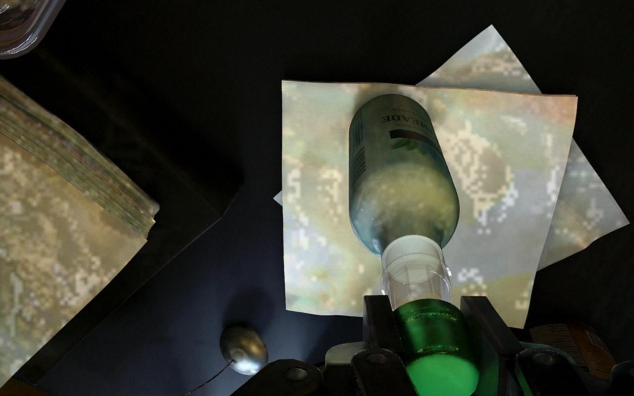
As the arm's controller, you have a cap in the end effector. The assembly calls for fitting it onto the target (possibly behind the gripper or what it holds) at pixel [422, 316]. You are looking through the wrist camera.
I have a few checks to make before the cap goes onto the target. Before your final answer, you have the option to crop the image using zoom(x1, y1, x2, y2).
zoom(330, 166, 560, 396)
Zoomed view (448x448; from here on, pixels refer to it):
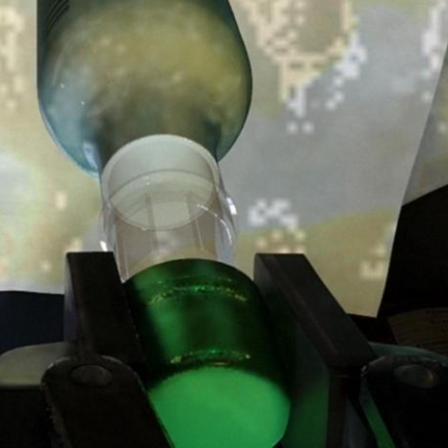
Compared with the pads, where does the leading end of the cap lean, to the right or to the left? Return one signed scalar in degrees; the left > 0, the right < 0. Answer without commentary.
1.4
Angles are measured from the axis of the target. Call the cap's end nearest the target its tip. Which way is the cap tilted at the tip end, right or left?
Left
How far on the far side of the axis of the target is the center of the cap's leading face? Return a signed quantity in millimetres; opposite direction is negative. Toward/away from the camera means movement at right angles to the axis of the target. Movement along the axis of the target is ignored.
-7.6
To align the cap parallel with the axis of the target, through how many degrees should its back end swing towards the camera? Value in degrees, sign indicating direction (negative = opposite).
3.7
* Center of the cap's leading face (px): (182, 317)
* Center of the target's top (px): (180, 293)
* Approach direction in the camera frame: [0.05, -0.49, 0.87]
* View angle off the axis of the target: 42.2°
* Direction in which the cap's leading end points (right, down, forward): [-0.02, -0.54, 0.84]
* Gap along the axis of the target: 13.7 mm
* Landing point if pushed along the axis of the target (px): (172, 259)
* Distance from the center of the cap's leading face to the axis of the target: 7.7 mm
